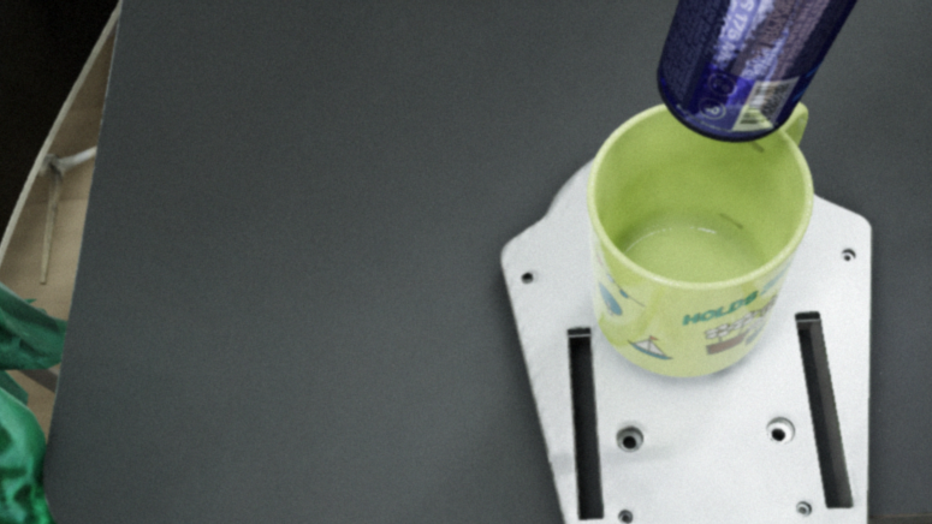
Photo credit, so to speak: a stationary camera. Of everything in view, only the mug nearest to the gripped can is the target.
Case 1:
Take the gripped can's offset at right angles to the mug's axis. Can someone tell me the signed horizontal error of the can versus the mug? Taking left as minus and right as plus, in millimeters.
+3.5 mm

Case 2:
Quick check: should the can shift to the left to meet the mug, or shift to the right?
It should shift to the left.

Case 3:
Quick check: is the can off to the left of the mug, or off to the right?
It's off to the right.

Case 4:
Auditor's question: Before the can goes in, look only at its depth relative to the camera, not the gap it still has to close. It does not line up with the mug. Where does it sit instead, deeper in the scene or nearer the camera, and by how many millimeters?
Deeper in the scene, 28.0 mm

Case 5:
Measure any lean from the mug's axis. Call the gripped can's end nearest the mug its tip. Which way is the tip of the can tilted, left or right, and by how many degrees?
Left, 10 degrees
